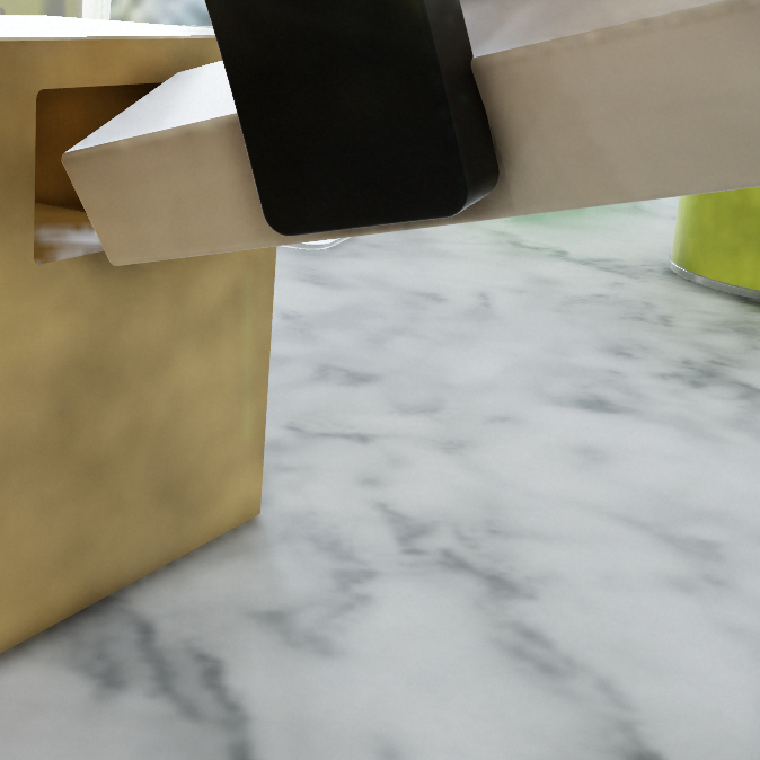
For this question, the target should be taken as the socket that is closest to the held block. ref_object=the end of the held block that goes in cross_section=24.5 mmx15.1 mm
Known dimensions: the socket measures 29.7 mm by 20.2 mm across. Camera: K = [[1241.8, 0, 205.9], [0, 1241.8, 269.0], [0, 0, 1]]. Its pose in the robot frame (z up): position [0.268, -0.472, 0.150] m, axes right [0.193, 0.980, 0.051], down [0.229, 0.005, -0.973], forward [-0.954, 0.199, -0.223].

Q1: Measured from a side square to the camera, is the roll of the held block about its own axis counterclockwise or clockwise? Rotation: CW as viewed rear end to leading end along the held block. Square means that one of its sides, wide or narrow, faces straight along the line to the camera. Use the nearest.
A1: Counterclockwise
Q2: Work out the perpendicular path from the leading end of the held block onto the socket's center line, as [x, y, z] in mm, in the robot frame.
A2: [0.1, -0.1, -0.6]
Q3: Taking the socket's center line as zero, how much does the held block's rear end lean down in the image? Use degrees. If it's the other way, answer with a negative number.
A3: -15
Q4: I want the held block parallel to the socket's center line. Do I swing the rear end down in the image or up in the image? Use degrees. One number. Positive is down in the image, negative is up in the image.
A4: +15
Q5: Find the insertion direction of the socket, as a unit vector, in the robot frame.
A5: [-0.75, -0.66, 0.00]
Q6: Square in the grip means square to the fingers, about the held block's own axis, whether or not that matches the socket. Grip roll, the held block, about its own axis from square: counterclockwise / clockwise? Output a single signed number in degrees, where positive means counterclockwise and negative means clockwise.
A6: +11
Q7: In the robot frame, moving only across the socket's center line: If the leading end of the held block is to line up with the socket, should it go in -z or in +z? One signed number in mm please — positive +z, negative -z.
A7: -0.6
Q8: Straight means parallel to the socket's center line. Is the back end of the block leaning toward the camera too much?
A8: Yes
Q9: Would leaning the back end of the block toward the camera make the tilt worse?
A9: Yes
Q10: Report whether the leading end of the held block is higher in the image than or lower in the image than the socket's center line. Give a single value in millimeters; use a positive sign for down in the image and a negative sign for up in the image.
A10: -0.6
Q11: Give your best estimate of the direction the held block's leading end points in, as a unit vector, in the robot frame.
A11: [-0.75, -0.60, -0.27]
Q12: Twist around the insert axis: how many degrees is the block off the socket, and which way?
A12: 21°, counterclockwise
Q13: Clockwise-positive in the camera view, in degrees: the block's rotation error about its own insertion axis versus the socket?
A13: -21°
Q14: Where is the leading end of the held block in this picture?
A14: [144, 166]
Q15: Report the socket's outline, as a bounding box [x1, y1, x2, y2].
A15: [33, 80, 198, 265]
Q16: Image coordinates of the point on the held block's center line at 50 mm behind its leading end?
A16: [521, 90]
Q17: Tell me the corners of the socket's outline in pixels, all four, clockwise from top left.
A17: [36, 89], [198, 80], [191, 232], [33, 265]
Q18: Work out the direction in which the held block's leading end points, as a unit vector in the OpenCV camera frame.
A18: [-0.75, 0.09, 0.66]
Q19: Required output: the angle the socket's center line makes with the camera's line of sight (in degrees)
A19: 50°
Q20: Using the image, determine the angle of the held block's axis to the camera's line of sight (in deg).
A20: 47°
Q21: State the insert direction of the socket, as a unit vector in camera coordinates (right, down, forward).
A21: [-0.79, -0.17, 0.58]
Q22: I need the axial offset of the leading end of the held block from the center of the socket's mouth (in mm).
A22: 3.6 mm
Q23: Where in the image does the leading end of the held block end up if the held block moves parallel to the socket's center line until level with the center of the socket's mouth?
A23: [121, 162]
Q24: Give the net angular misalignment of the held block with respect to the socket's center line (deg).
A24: 16°
